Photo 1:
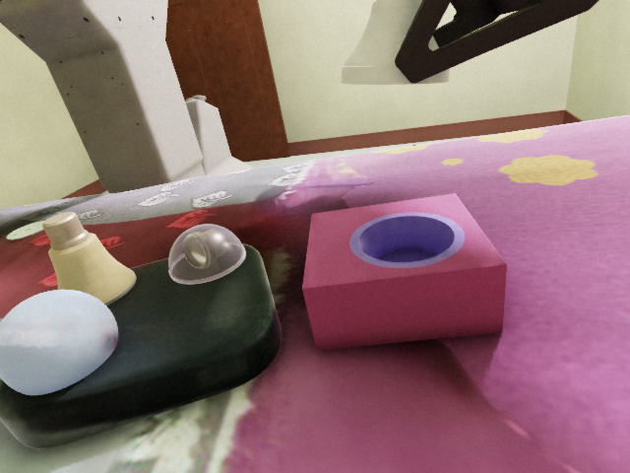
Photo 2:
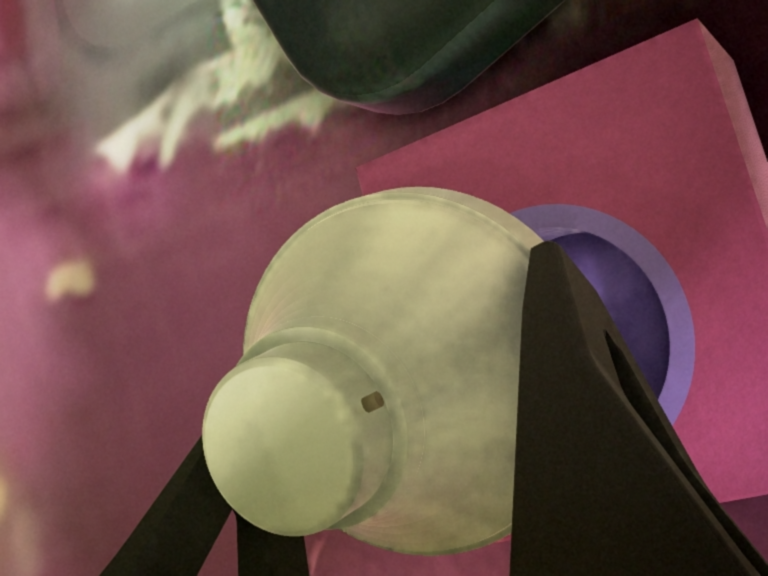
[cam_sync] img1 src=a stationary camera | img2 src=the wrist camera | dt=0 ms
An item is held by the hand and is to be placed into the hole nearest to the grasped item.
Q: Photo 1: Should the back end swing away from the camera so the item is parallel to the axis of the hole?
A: No
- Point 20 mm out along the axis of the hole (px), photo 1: [402, 208]
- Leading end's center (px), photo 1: [393, 82]
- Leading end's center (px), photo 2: [420, 366]
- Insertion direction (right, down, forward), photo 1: [0.18, 0.87, 0.46]
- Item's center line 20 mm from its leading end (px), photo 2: [370, 395]
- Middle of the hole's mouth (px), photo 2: [551, 343]
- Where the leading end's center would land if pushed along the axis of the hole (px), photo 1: [404, 228]
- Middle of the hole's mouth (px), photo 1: [405, 236]
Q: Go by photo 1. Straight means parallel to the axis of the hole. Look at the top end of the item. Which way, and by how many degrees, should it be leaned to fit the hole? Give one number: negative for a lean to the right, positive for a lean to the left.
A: +8°
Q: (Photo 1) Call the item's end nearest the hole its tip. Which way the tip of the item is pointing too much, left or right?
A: It points too much to the left.
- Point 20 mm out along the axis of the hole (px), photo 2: [521, 348]
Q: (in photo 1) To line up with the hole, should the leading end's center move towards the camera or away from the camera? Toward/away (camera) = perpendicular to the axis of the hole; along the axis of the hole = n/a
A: Towards
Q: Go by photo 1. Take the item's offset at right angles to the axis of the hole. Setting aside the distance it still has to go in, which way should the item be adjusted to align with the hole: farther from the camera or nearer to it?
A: Nearer
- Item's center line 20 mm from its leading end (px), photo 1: [395, 42]
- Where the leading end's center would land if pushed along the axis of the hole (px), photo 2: [594, 337]
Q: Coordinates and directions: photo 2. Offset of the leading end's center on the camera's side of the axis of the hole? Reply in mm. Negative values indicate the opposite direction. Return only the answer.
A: 11.5
